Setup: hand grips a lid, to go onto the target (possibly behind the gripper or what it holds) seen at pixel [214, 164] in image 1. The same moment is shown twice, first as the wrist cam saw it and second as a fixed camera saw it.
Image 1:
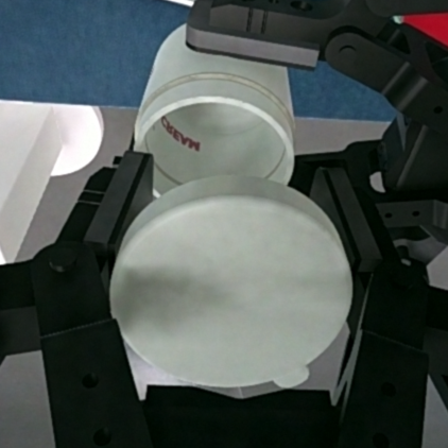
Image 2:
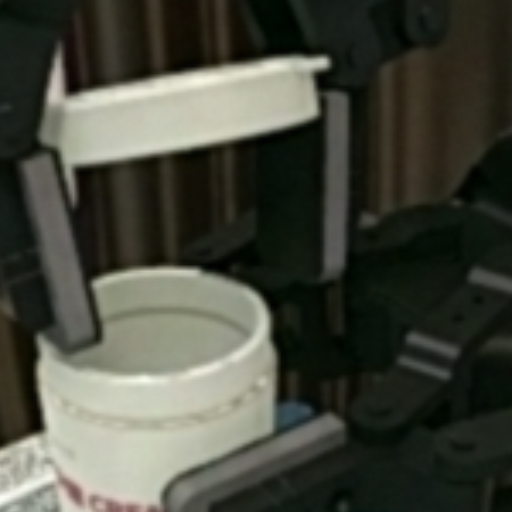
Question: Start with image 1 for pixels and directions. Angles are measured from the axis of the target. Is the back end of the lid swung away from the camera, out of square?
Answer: No
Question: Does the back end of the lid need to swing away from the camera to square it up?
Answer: Yes
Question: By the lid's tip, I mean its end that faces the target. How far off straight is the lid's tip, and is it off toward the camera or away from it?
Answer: 15°, away from the camera
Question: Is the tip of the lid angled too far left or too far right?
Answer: Too far left
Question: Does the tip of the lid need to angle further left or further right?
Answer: Further right
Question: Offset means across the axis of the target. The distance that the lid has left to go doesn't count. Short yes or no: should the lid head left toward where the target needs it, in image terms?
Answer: Yes
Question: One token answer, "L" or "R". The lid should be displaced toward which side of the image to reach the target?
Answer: L
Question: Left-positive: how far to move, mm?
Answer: 6 mm
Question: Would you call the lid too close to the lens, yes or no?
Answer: No
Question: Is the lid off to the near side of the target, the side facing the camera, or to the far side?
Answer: far
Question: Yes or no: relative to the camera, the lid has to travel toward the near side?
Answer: Yes
